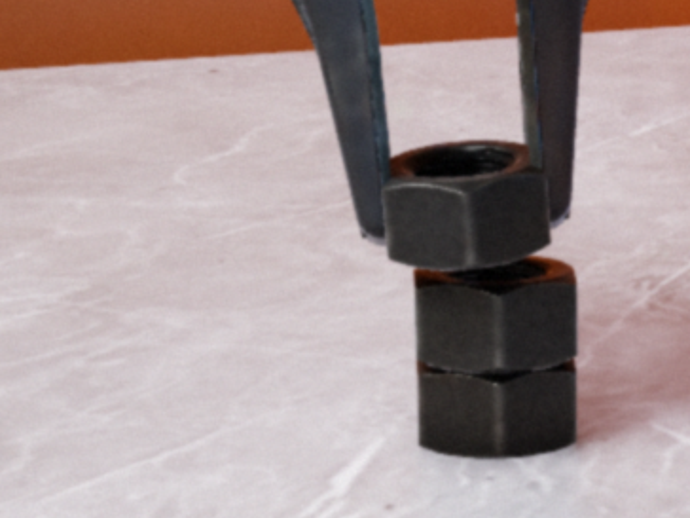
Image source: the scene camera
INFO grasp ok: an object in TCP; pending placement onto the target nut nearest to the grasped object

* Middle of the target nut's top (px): (494, 269)
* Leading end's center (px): (468, 246)
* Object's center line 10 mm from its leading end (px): (462, 180)
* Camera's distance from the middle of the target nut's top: 45.6 cm
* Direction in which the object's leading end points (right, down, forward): [0.08, 0.96, 0.28]
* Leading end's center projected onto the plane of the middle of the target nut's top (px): (468, 274)
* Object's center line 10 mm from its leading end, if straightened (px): (467, 178)

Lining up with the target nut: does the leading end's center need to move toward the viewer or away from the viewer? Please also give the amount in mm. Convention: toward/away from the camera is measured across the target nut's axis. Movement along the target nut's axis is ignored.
Away, 3.9 mm

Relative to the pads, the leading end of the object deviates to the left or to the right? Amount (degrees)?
0°

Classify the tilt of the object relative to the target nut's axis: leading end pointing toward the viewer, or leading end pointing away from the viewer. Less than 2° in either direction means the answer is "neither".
Away

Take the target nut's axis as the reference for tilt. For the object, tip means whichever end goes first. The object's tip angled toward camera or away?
away

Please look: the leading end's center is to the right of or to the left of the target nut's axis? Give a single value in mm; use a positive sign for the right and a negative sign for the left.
-3.7

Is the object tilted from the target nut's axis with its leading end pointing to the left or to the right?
Right
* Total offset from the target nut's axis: 5.4 mm
